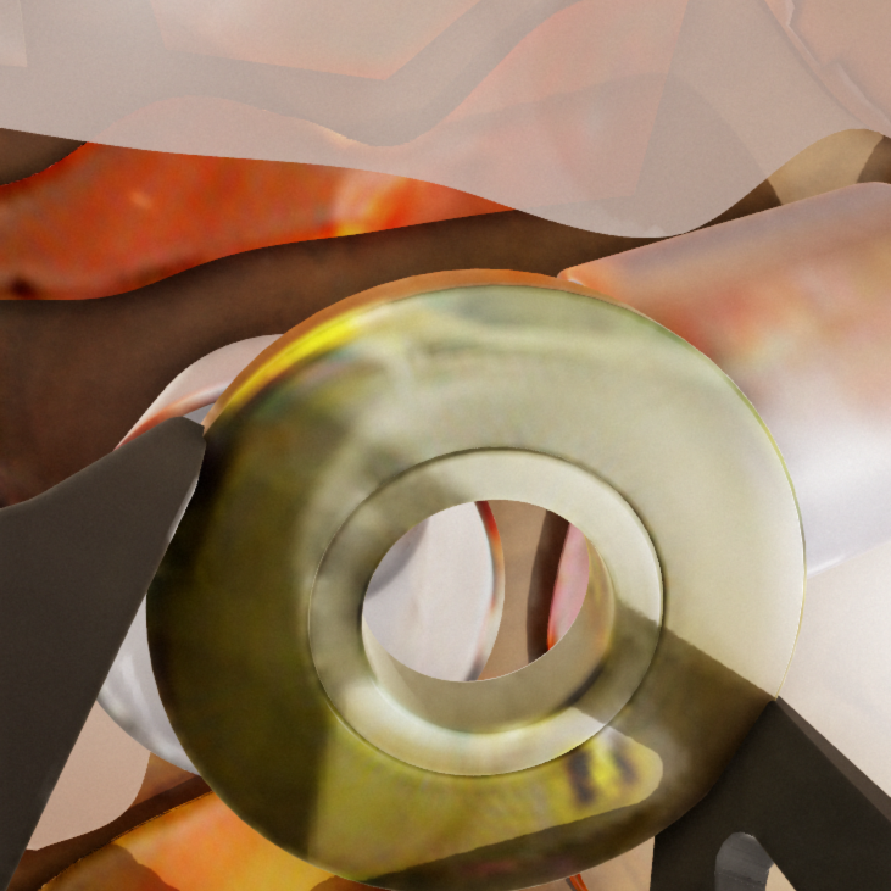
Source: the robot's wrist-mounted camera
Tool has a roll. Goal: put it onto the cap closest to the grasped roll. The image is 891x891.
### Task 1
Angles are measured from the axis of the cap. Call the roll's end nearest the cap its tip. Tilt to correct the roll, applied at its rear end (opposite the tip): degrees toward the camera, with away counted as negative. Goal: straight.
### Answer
1.8°
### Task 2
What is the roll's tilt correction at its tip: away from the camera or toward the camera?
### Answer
The tip needs 1.8° away from the camera.
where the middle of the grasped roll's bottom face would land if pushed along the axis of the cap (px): (464, 551)
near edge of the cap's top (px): (242, 380)
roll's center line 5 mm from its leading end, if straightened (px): (482, 595)
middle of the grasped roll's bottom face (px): (474, 575)
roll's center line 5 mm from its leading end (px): (482, 597)
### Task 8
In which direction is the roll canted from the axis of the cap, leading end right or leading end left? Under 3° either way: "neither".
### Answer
neither
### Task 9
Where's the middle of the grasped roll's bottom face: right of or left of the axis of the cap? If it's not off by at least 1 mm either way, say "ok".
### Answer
right
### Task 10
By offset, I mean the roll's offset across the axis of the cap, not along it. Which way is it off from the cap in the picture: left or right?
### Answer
Right
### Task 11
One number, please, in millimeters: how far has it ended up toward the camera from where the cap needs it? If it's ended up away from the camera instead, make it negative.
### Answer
+1.1 mm
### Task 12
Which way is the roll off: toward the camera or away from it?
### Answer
Toward the camera, 1.1 mm.
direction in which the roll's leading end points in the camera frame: [-0.14, -0.31, 0.94]
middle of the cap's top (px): (288, 596)
